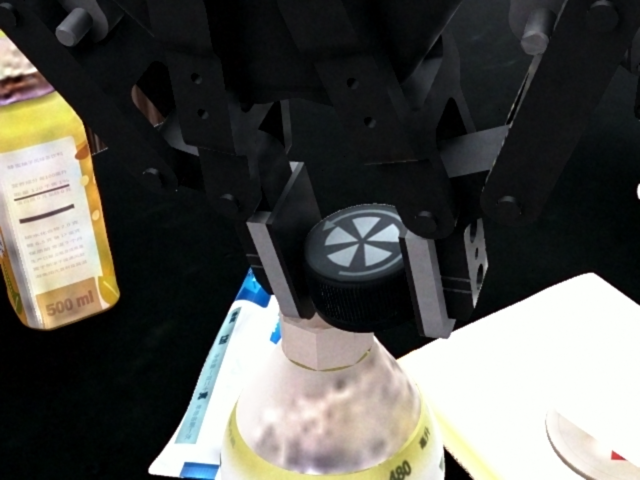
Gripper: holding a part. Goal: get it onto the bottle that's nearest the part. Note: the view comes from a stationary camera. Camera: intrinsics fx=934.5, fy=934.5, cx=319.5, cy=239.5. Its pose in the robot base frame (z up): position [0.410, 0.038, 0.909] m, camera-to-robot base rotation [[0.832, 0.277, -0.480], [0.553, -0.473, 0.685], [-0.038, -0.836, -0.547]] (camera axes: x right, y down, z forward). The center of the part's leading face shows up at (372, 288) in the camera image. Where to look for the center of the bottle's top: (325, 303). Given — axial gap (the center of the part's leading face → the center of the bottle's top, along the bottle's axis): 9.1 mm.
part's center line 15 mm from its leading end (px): (362, 244)
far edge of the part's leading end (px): (369, 248)
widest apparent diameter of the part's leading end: 123 px
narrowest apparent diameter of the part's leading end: 83 px
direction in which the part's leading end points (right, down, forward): [0.20, 0.75, 0.63]
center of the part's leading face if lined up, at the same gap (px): (324, 275)
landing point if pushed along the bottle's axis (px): (372, 316)
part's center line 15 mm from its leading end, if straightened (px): (372, 239)
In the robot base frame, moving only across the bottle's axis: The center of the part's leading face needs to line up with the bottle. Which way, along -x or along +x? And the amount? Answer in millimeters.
-x, 13.8 mm
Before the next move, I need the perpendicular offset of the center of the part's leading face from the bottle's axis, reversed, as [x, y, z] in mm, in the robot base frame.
[-13.8, -1.6, 0.0]
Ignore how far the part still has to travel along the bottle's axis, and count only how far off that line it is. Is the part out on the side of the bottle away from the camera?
No
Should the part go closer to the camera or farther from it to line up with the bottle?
Farther
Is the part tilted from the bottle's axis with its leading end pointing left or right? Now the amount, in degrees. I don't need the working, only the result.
right, 9.1°
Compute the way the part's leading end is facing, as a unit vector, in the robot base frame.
[0.07, 0.18, -0.98]
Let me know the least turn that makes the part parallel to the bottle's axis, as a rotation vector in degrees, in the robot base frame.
[-11, 4, 0]
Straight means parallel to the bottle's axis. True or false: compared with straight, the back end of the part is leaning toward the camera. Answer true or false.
true
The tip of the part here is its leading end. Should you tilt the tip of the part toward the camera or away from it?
toward
